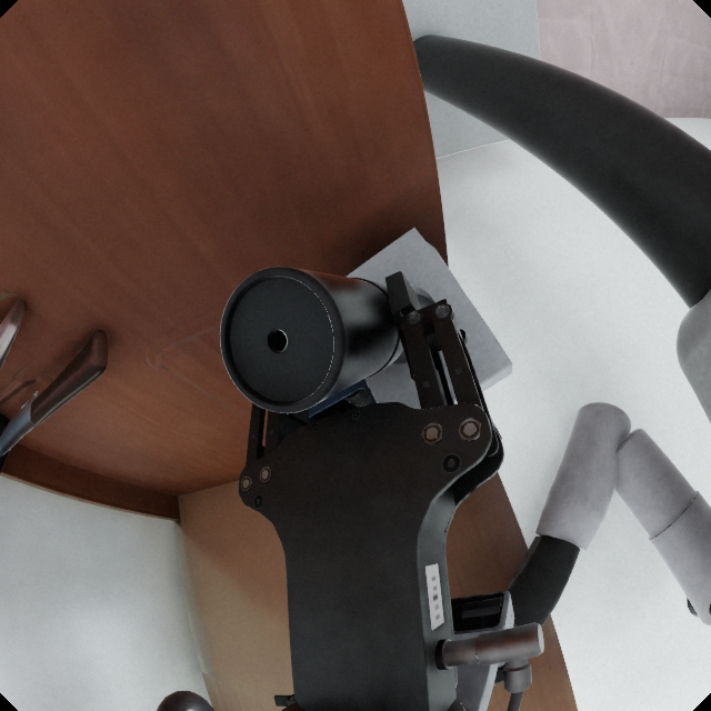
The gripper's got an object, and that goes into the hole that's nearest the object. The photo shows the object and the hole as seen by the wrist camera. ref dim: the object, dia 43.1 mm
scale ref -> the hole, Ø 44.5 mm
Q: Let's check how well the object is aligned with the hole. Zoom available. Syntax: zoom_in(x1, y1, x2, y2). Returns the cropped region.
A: zoom_in(190, 180, 500, 490)
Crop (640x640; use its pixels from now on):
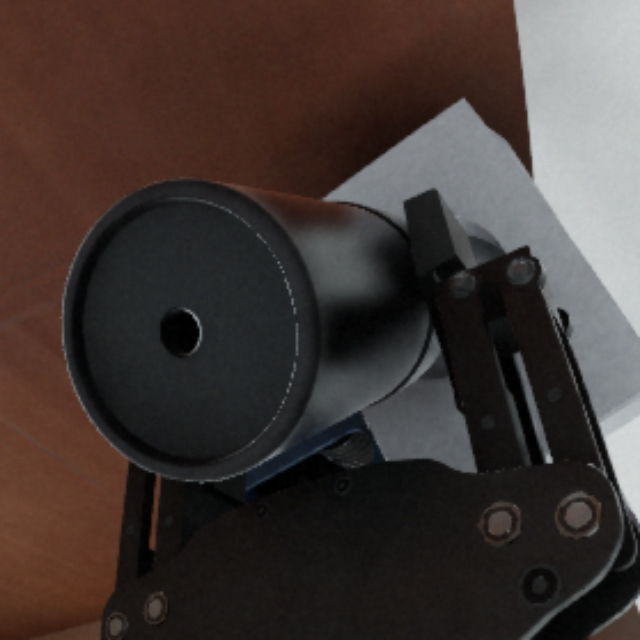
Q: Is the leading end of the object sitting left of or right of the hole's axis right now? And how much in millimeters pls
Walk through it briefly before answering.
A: Leading end at (358, 303), hole at (430, 294)
Gap along the axis ≈ 27.2 mm
Pushed straight in, it lands at (401, 329)
Its miss has a component of 30.5 px left
Scale that way ≈ 3.64 px/mm
Offset = 30.5 / 3.64 = 8.4 mm
So: left, 8.4 mm
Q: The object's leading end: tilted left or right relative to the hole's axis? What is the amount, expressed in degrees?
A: left, 4°
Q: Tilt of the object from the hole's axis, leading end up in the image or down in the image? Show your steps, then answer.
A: Leading end at (358, 303)
50 mm back along its center line: (258, 319)
If it were straight, that would be at (233, 229)
The difference has a component of 89.0 px down in the image
At about 5.86 px/mm, that's 89.0 / 5.86 = 15.2 mm
Its rear end leans asin(15.2 / 50) = 18° that way, so its leading end points up in the image
So: up
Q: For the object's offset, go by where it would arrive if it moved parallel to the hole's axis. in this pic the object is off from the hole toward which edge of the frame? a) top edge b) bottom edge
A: b
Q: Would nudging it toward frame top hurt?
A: No
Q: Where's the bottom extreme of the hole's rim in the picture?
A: (433, 379)
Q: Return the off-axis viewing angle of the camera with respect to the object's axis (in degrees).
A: 19°
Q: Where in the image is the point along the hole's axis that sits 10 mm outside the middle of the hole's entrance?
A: (417, 284)
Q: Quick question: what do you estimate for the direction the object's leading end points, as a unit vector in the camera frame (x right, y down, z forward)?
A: [0.34, -0.13, 0.93]
